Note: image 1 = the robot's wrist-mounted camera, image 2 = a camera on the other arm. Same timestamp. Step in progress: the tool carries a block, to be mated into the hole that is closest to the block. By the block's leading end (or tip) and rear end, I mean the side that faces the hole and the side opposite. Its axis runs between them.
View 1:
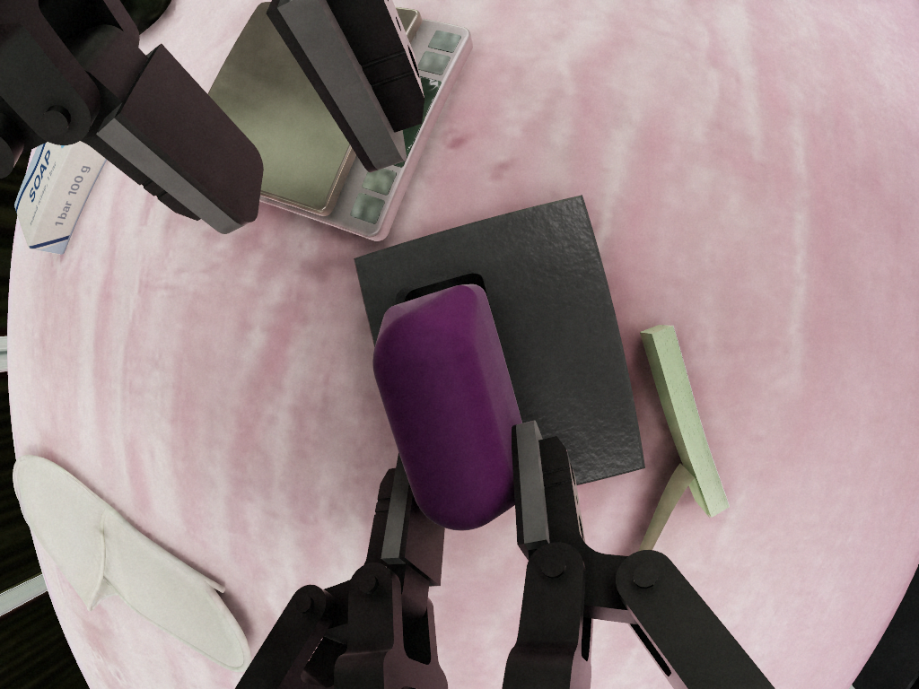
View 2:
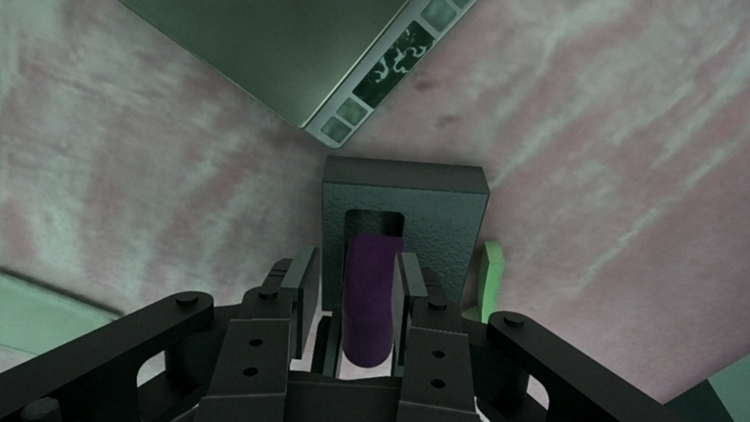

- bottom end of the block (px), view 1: (469, 391)
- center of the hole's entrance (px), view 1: (459, 376)
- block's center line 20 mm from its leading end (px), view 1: (454, 410)
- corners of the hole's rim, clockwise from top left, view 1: (392, 290), (479, 266), (527, 461), (440, 478)
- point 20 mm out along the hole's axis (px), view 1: (448, 385)
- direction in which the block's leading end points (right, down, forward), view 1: [0.22, -0.15, 0.96]
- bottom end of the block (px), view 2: (375, 276)
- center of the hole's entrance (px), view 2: (370, 259)
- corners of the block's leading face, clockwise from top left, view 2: (350, 230), (406, 237), (396, 314), (349, 308)
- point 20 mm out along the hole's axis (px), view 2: (369, 286)
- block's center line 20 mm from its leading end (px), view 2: (371, 306)
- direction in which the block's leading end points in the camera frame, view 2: [0.11, -0.66, 0.74]
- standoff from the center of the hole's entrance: 8.1 mm
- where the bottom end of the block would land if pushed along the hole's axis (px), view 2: (375, 265)
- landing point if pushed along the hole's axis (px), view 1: (472, 387)
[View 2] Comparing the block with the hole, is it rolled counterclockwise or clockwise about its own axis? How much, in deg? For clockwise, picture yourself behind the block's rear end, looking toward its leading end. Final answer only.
1.4° counterclockwise
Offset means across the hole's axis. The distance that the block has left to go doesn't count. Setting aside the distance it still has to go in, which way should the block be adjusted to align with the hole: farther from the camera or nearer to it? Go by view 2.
Nearer
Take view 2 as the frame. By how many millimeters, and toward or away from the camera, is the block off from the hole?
4.9 mm away from the camera.
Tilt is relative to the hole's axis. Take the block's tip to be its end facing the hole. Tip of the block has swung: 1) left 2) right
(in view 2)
2
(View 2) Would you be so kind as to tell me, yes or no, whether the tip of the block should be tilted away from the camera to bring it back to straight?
Yes
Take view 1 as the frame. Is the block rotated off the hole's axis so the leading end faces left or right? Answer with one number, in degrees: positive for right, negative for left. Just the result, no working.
3.8
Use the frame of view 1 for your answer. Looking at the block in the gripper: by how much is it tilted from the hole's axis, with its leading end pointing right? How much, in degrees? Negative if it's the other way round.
3.8
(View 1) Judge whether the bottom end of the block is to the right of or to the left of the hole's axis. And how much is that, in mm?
4.3 mm right
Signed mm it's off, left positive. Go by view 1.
-4.3 mm
